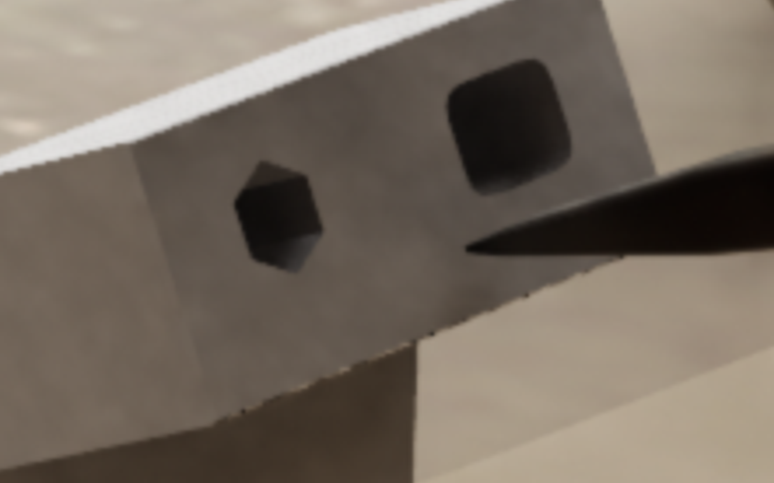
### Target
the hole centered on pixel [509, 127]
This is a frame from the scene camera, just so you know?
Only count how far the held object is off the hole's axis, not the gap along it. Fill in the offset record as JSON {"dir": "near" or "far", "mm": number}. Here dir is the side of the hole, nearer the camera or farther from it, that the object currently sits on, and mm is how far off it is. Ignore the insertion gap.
{"dir": "near", "mm": 5}
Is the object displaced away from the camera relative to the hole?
No
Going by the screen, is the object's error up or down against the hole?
The error is down on the screen.
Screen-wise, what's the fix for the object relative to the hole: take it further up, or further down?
Take it further up on the screen.
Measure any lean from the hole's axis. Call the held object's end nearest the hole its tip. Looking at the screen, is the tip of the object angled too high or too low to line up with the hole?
Too high
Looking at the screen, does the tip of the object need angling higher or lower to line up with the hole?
Lower
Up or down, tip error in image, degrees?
Up 2.8°
